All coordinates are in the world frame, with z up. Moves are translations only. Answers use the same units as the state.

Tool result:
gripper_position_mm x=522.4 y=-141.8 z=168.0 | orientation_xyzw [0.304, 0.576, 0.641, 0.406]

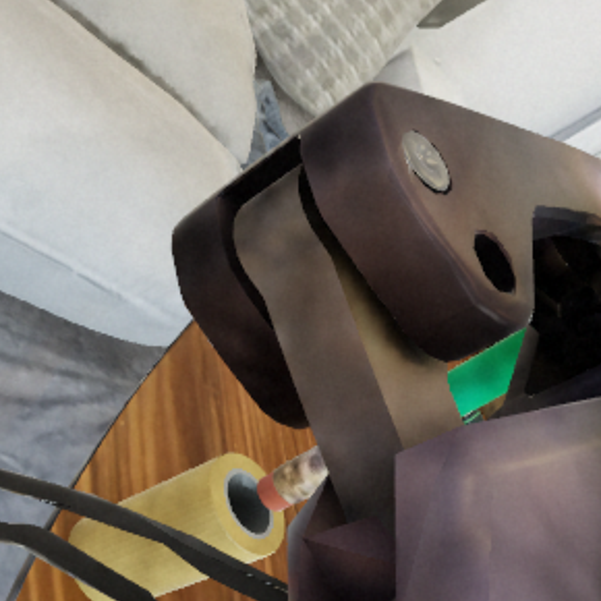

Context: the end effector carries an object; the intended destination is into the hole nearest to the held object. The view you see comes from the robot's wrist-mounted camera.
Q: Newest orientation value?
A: [0.304, 0.576, 0.641, 0.406]
